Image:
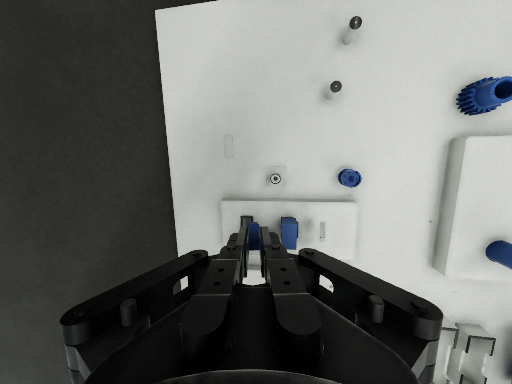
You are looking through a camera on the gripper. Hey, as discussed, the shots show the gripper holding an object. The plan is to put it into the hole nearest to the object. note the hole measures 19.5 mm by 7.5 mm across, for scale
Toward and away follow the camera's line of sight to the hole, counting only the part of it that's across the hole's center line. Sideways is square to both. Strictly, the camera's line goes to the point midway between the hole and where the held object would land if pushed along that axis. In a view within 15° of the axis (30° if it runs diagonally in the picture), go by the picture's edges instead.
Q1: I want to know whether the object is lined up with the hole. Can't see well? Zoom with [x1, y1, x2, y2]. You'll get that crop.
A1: [200, 180, 300, 280]
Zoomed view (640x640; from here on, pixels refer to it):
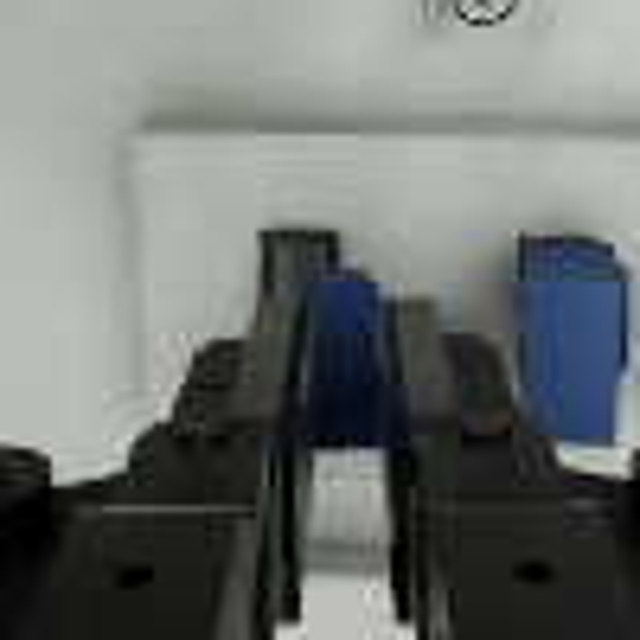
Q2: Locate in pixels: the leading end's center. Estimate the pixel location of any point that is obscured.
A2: x=347, y=333
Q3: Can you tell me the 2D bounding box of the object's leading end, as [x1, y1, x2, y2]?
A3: [323, 268, 370, 397]
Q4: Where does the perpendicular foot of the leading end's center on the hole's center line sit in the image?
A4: x=299, y=313
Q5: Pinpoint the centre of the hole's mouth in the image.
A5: x=301, y=310
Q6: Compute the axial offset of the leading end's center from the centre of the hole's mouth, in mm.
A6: 1.3
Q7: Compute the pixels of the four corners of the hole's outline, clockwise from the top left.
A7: x=273, y=242, x=326, y=243, x=329, y=377, x=277, y=374
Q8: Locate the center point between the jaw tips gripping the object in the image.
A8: x=347, y=395
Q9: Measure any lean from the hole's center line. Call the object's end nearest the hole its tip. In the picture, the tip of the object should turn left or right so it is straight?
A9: right
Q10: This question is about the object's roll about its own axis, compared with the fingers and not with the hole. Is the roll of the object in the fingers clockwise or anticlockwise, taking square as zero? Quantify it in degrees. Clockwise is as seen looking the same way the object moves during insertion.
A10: 0°
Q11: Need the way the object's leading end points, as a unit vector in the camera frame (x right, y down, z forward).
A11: [0.01, -0.15, 0.99]
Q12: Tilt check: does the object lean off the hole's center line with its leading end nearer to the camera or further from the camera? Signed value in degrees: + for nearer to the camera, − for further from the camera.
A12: -5
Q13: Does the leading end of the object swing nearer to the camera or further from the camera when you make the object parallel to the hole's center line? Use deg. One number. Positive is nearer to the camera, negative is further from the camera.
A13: 5
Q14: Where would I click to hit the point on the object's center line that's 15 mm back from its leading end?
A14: x=344, y=375
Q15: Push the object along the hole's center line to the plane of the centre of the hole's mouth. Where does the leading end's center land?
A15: x=348, y=330
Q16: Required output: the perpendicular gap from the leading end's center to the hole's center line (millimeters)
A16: 7.1
